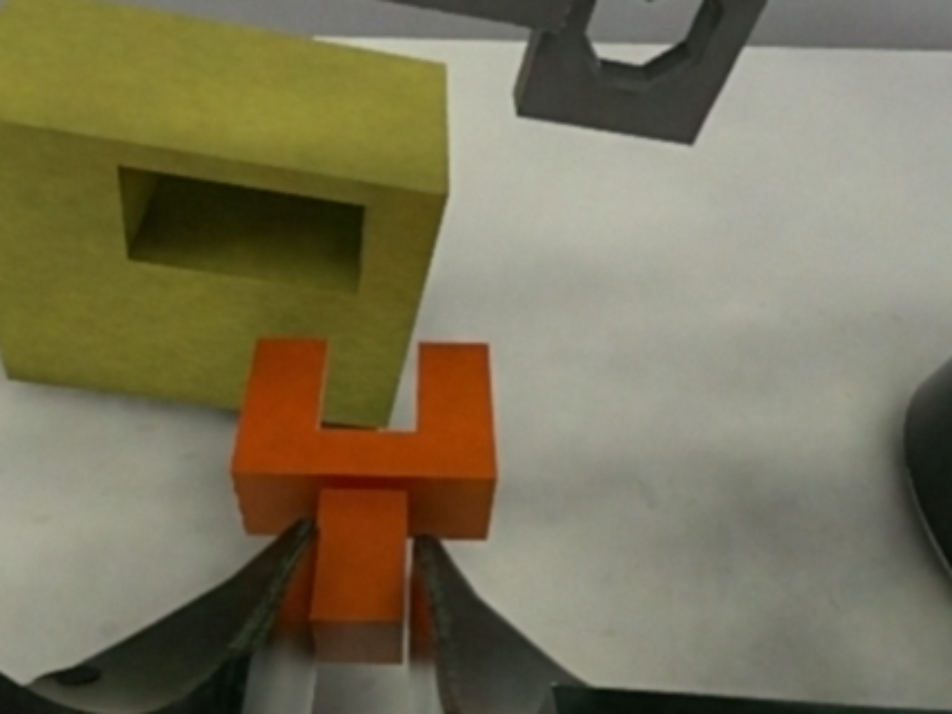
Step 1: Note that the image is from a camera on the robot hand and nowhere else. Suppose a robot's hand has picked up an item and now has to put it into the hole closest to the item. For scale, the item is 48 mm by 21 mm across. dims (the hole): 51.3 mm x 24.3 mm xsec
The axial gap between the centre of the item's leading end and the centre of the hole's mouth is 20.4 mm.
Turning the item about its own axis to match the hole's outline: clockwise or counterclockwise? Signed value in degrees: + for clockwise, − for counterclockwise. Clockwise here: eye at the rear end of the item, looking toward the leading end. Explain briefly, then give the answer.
Across its leading end, its midline runs from (263, 372) to (484, 377)
Matched to the hole, that would run from (262, 359) to (481, 390)
So it's rolled about 10° counterclockwise
Final answer: +10
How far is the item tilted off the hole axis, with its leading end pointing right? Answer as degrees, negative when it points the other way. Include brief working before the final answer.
Leading end at (373, 374)
50 mm back along its center line: (360, 579)
If it were straight, that would be at (360, 582)
The difference has a component of 1.6 px left
At about 5.65 px/mm, that's 1.6 / 5.65 = 0.3 mm
Its rear end leans asin(0.3 / 50) = 0° that way
Final answer: 0
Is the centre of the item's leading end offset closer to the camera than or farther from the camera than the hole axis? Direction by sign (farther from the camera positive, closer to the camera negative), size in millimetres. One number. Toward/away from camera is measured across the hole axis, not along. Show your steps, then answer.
Leading end at (373, 374), hole at (245, 234)
Gap along the axis ≈ 20.4 mm
Pushed straight in, it lands at (377, 310)
Its miss has a component of 53.5 px farther from the camera
Scale that way ≈ 3.46 px/mm
Offset = 53.5 / 3.46 = 15.5 mm
Final answer: +15.5
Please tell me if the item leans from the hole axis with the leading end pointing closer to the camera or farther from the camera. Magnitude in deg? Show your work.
If it were straight, the item would be seen about 47° from end-on
It's seen about 46° from end-on
Its rear end leans 47 - 46 = 1° closer to the camera, so its leading end points farther from the camera
Final answer: farther, 1°
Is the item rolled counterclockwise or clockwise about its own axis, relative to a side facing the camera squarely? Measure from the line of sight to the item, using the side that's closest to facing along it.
counterclockwise
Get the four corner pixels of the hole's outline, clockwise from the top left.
(116, 164), (373, 206), (357, 295), (127, 260)
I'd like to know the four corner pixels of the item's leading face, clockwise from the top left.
(256, 336), (489, 341), (480, 409), (268, 404)
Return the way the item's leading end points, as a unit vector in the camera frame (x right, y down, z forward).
[0.03, -0.76, 0.65]
